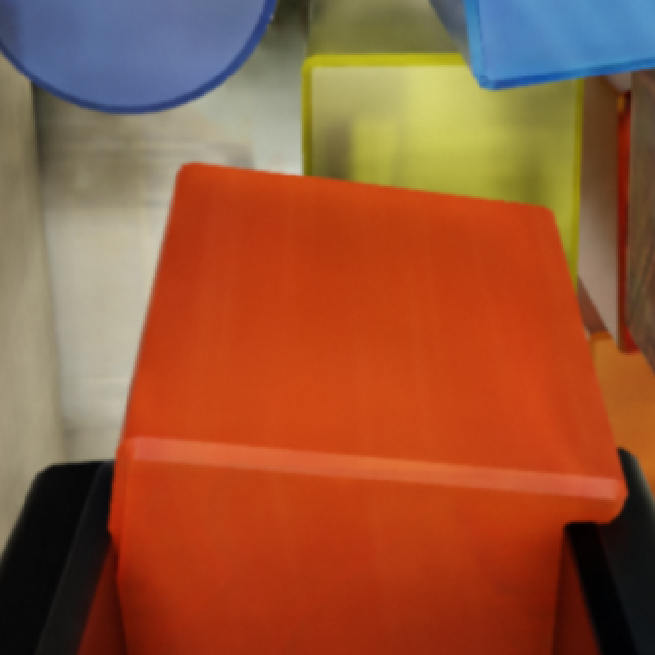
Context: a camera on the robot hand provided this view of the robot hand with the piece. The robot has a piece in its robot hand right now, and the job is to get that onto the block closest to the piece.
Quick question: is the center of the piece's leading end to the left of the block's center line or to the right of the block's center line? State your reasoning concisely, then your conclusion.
Leading end at (341, 322), block at (443, 193)
Gap along the axis ≈ 22.6 mm
Pushed straight on, it lands at (340, 228)
Its miss has a component of 107.5 px to the left
Scale that way ≈ 10.05 px/mm
Offset = 107.5 / 10.05 = 10.7 mm
Answer: Left
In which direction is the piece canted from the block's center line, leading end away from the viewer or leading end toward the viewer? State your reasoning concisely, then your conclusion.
Leading end at (341, 322)
20 mm back along its center line: (342, 530)
If it were straight, that would be at (343, 451)
The difference has a component of 86.4 px away from the viewer
At about 13.97 px/mm, that's 86.4 / 13.97 = 6.2 mm
Its back end leans asin(6.2 / 20) = 18° that way, so its leading end points toward the viewer
Answer: Toward
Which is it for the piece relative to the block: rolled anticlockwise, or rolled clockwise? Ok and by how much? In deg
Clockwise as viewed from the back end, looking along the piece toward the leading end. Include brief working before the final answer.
Across its leading end, its midline runs from (161, 302) to (513, 340)
Matched to the block, that would run from (161, 326) to (517, 318)
So it's rolled about 10° clockwise
Answer: Clockwise, 10°
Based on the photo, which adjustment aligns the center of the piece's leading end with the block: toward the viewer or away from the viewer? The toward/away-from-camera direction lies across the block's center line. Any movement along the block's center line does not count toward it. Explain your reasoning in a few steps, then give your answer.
Leading end at (341, 322), block at (443, 193)
Gap along the axis ≈ 22.6 mm
Pushed straight on, it lands at (340, 228)
Its miss has a component of 18.2 px away from the viewer
Scale that way ≈ 9.56 px/mm
Offset = 18.2 / 9.56 = 1.9 mm
Answer: Toward
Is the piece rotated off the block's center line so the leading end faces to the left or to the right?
Right
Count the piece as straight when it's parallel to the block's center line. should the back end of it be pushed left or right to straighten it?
right
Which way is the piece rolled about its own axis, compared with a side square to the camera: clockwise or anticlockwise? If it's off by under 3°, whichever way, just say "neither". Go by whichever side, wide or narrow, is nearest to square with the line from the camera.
Clockwise
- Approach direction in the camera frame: [-0.08, -0.21, 0.97]
